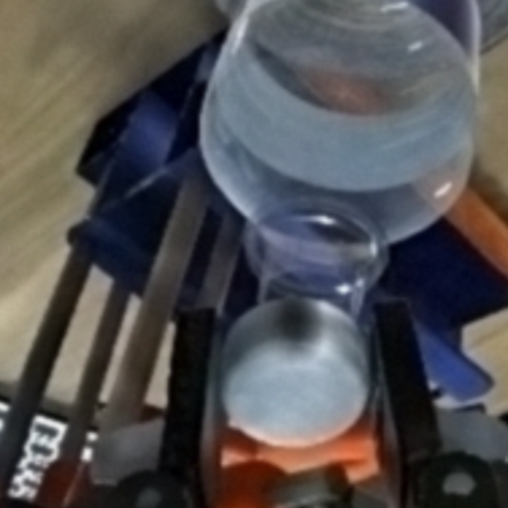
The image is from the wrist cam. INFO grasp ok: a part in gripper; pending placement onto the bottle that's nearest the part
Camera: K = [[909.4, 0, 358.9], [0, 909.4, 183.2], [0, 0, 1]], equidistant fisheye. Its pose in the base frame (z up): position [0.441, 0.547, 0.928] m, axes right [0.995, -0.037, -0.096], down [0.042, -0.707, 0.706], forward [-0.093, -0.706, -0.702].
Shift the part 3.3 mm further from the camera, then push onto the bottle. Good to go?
No. Tilt the part's rear end 8.1° to the left and 15.8° further from the camera, pivoting on its leading end. Then make that move, and guide it straight on.
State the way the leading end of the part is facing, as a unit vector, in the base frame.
[-0.19, -0.24, -0.95]
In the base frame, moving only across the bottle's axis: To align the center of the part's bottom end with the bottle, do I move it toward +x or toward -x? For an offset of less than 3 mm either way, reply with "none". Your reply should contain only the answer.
none
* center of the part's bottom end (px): (294, 354)
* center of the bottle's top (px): (309, 300)
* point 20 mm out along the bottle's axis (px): (295, 385)
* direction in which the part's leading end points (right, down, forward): [-0.09, -0.51, 0.86]
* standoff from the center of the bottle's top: 15.5 mm
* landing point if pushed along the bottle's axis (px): (305, 289)
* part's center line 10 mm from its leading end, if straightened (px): (286, 400)
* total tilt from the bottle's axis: 17.7°
